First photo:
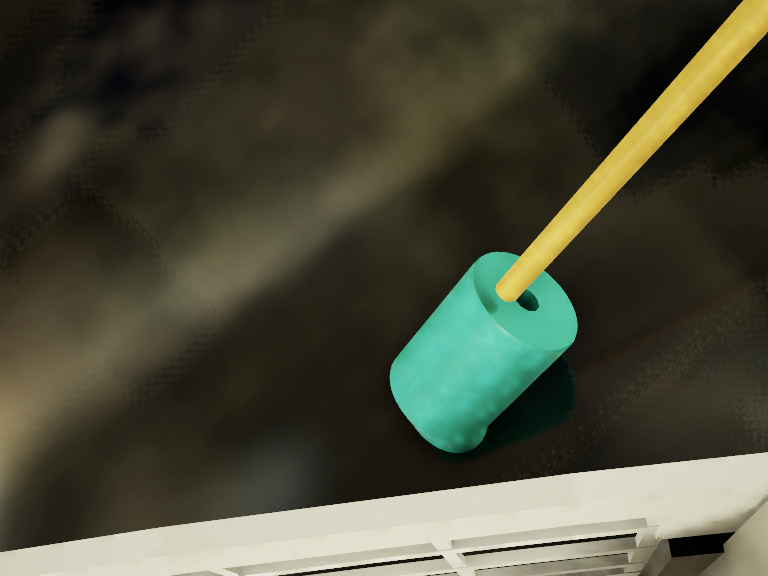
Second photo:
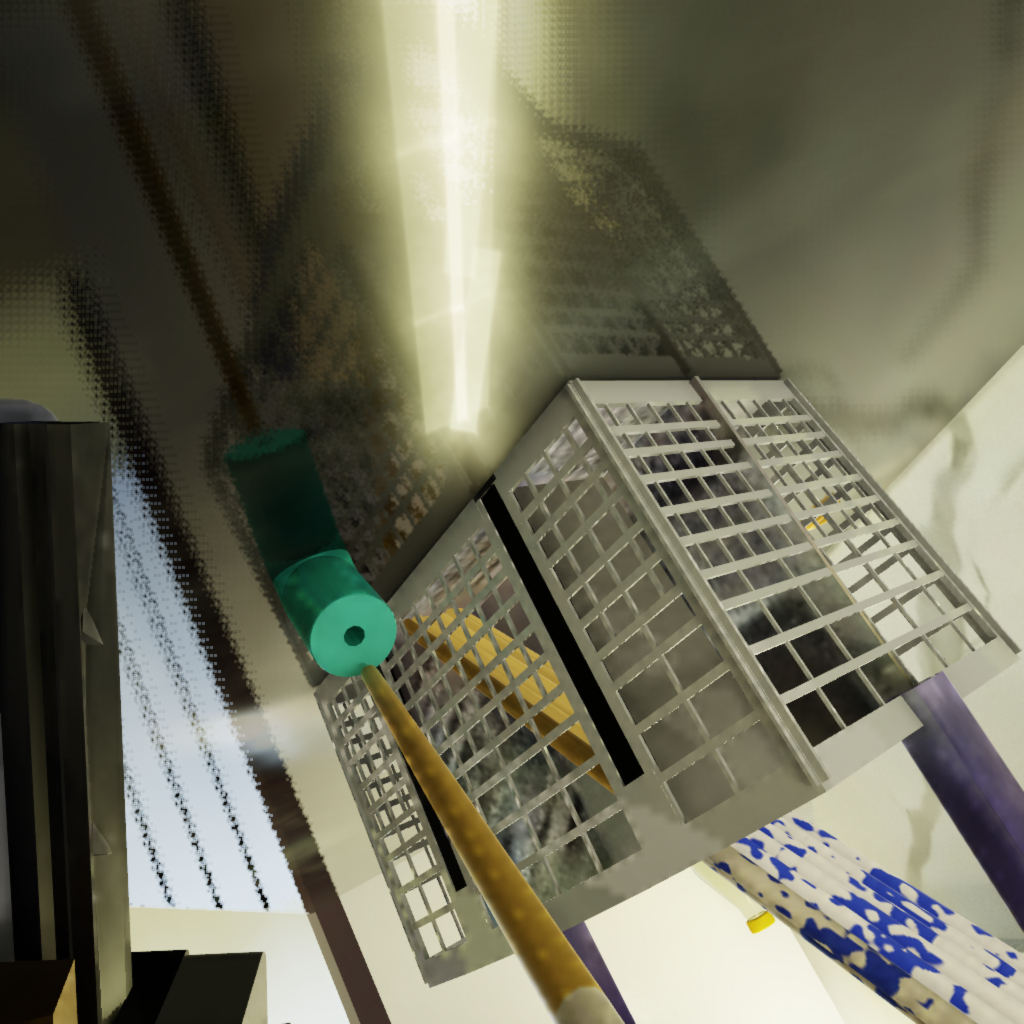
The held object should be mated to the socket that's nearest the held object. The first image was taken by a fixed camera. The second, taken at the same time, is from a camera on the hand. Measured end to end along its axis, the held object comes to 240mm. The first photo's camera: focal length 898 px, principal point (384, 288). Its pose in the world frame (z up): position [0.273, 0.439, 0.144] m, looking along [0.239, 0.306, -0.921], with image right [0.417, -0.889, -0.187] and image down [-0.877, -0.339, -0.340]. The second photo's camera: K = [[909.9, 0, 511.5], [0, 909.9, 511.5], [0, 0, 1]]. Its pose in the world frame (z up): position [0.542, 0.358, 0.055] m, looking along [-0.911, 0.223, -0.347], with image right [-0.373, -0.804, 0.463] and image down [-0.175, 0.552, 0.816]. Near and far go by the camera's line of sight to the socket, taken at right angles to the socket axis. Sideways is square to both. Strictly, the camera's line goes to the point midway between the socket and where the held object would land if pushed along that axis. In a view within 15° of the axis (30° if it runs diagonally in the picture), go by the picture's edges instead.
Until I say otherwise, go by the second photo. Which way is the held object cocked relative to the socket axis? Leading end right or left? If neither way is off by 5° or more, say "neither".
Right
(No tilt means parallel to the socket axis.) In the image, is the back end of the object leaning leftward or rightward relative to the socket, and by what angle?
Leftward, 6.1°
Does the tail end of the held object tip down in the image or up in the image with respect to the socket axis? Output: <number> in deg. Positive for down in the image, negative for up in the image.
-8.9
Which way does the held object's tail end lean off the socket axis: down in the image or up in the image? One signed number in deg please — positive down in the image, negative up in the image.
-8.9
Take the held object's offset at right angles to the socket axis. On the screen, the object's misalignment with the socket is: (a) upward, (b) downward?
(b) downward
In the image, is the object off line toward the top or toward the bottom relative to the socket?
Toward the bottom
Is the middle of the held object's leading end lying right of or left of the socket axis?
Right
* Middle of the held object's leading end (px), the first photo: (503, 295)
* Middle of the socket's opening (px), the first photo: (526, 299)
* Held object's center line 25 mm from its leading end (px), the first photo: (592, 196)
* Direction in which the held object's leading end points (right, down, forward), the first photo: [-0.55, 0.68, 0.49]
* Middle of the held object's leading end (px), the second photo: (368, 672)
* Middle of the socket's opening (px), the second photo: (354, 636)
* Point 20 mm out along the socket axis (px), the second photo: (376, 665)
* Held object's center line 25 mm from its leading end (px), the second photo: (386, 700)
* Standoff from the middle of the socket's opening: 3.7 mm
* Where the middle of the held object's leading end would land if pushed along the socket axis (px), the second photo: (364, 666)
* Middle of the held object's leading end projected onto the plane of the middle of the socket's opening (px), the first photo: (492, 307)
